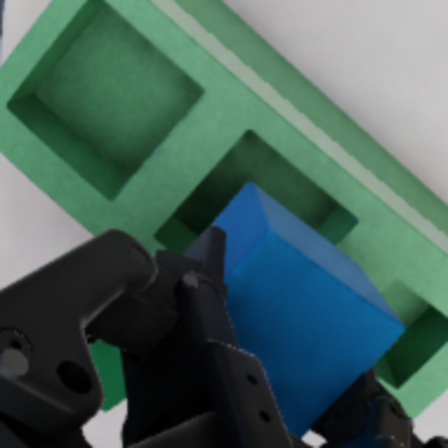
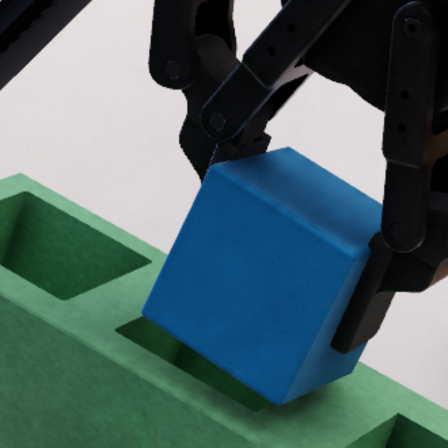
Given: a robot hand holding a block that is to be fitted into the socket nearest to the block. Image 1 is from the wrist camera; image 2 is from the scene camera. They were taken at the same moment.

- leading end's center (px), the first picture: [257, 279]
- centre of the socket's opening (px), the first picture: [255, 230]
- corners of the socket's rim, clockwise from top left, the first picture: [249, 127], [360, 220], [262, 321], [151, 236]
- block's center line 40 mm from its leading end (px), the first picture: [274, 336]
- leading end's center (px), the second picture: [246, 345]
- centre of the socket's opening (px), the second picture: [227, 347]
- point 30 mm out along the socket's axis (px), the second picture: [258, 258]
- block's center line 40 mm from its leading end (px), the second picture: [306, 225]
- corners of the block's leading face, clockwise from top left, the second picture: [137, 314], [218, 287], [352, 375], [278, 408]
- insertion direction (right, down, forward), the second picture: [-0.28, 0.88, 0.38]
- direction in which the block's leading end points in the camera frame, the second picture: [-0.39, 0.86, 0.33]
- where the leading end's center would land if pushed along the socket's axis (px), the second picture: [237, 372]
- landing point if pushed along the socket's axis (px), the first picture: [257, 268]
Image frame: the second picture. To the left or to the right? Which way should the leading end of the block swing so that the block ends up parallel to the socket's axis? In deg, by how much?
right, 6 degrees
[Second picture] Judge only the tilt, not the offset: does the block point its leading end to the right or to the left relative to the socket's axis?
left
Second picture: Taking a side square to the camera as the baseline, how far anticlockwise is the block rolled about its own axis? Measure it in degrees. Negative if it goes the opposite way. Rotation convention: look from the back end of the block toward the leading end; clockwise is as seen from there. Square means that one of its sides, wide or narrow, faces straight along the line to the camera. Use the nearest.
-18
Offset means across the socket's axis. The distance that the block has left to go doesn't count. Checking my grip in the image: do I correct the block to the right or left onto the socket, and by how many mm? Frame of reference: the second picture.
Left, 5.1 mm
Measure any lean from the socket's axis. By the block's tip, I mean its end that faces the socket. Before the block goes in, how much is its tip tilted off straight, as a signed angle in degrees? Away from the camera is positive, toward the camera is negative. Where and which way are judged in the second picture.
-4°
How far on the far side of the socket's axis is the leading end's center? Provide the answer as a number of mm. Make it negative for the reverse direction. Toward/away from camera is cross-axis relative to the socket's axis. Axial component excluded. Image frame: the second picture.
-13.3
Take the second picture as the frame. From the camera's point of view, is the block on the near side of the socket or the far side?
The near side.
